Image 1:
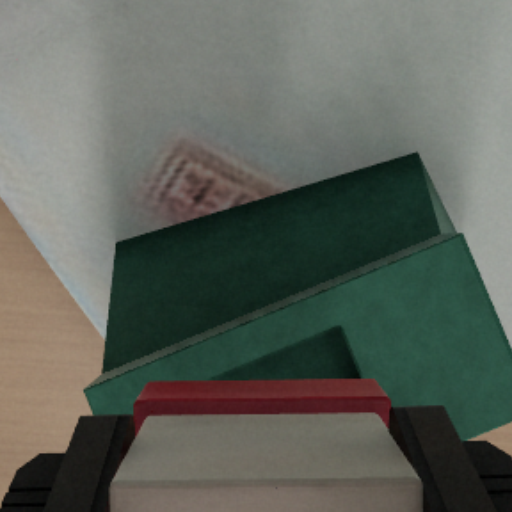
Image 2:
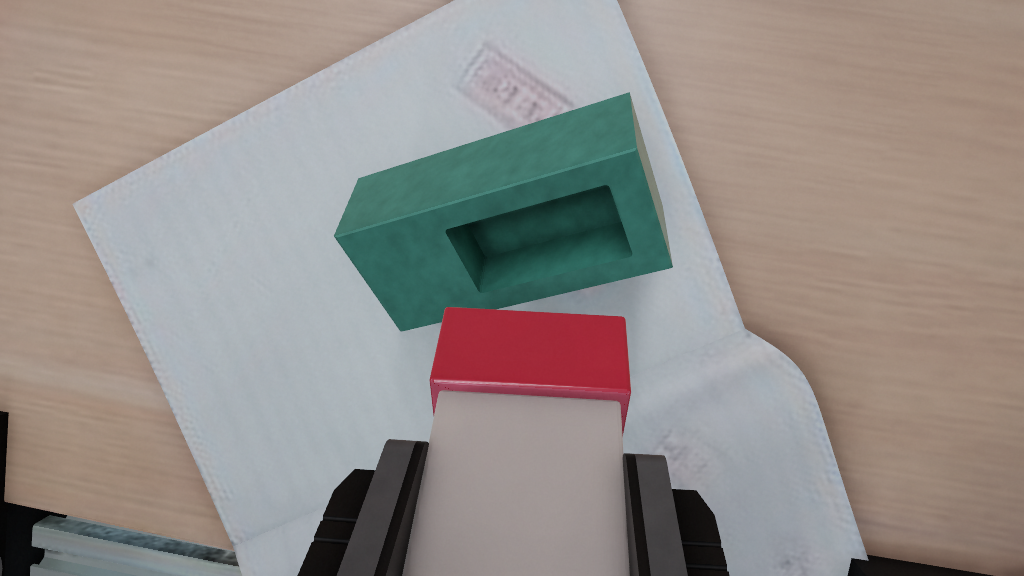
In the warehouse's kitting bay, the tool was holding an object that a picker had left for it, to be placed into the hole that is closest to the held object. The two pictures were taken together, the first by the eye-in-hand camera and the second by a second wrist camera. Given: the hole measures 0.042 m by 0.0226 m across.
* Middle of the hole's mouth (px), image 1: (261, 421)
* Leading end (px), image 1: (261, 435)
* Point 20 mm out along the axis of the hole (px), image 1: (262, 438)
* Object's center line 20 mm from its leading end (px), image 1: (262, 460)
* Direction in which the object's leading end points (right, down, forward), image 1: [0.02, 0.02, 1.00]
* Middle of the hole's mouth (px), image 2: (539, 243)
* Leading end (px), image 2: (533, 340)
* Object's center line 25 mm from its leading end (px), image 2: (527, 435)
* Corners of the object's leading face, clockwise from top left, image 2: (444, 304), (626, 314), (616, 374), (449, 364)
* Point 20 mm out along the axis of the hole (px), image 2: (535, 298)
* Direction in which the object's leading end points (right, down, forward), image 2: [0.07, -0.66, 0.75]
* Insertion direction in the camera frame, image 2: [0.07, -0.67, 0.74]
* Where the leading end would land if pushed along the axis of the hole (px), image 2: (539, 250)
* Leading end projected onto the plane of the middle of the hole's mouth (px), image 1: (261, 408)
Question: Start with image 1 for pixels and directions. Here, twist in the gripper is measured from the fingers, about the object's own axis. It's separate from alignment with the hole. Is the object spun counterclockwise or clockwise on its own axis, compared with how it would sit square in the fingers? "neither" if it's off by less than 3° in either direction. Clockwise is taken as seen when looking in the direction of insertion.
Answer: neither
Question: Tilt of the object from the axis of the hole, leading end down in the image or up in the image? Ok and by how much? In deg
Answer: 1° up
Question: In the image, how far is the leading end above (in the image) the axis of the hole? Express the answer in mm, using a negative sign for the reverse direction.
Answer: 2
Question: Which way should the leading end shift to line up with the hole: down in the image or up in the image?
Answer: Down
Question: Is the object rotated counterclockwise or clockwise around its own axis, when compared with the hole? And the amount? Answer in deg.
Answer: 22° clockwise
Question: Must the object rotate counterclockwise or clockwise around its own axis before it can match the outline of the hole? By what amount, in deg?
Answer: 22° counterclockwise
